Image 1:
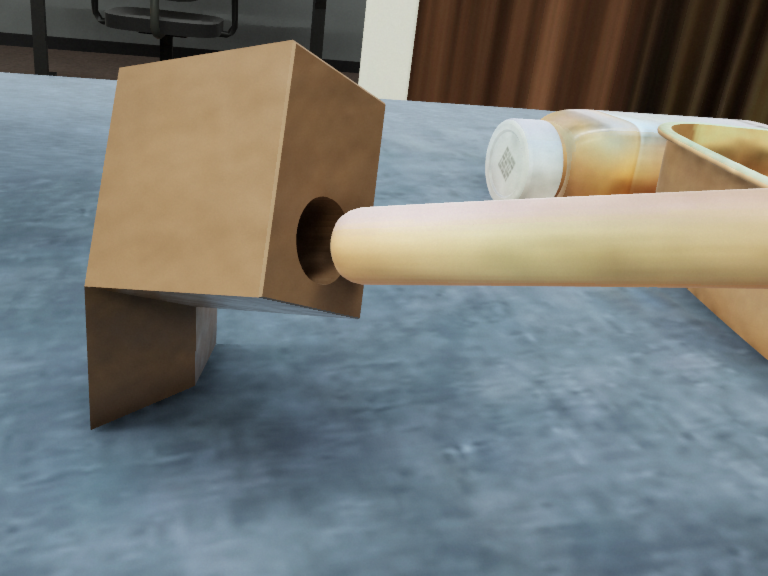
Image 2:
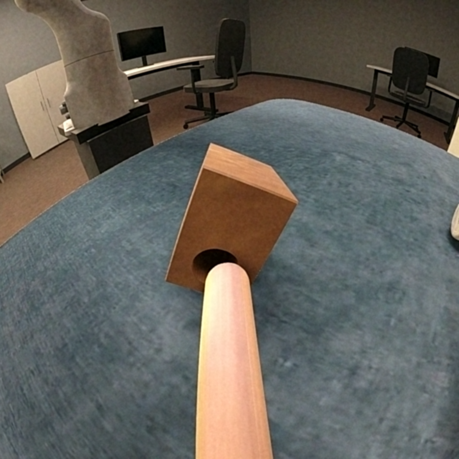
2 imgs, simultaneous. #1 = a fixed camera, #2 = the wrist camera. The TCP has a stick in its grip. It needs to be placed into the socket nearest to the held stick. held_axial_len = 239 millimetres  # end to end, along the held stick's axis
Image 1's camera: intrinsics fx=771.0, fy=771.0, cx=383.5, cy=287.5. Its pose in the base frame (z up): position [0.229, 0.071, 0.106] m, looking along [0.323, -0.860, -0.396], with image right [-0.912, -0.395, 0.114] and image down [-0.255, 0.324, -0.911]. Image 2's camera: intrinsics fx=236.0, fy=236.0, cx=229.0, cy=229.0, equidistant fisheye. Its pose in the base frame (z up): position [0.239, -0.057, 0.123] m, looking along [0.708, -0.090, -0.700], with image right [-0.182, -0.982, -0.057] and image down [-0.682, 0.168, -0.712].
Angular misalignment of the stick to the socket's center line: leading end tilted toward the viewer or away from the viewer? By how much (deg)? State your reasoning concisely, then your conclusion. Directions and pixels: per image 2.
Leading end at (227, 274)
50 mm back along its center line: (235, 412)
If it were straight, that would be at (232, 413)
The difference has a component of 1.4 px toward the viewer
At about 1.19 px/mm, that's 1.4 / 1.19 = 1.2 mm
Its back end leans asin(1.2 / 50) = 1° that way, so its leading end points away from the viewer
=> 1° away
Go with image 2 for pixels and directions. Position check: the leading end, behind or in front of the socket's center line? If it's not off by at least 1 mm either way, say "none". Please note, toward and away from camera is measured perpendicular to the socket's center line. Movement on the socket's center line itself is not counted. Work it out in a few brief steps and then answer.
Image 2: leading end at (227, 274), socket at (215, 268)
Image 1: leading end at (343, 246), socket at (324, 240)
Let g be the gap along the axis, d the offset away from image 2's camera, and s the offset to the right in image 2
s ≈ 4.2 mm
In image 2 it looks 2.2 mm out along the axis: 0.62 g + 0.78 d - 0.03 s = 2.2
In image 1 it looks 1.1 mm across the axis (down is positive): 0.99 d - 0.16 s = 1.1
Solving: g = 1.5 mm, d = 1.8 mm
=> Behind
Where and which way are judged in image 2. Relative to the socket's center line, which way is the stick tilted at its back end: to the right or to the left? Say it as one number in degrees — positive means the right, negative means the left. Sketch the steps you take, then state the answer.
Leading end at (227, 274)
50 mm back along its center line: (235, 412)
If it were straight, that would be at (232, 413)
The difference has a component of 2.9 px to the right
At about 4.57 px/mm, that's 2.9 / 4.57 = 0.6 mm
Its back end leans asin(0.6 / 50) = 1° that way, so its leading end points to the left
=> +1
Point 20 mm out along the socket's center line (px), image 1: (413, 242)
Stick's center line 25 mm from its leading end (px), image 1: (457, 244)
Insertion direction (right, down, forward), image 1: [-0.85, -0.04, 0.53]
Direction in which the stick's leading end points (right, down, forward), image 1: [-0.85, -0.02, 0.52]
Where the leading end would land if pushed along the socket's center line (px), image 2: (227, 272)
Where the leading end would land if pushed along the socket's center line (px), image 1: (337, 246)
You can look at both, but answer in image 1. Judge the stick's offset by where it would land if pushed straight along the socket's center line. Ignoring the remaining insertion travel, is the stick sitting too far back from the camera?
Yes.
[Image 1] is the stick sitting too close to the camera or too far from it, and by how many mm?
too far from the camera, 4.4 mm
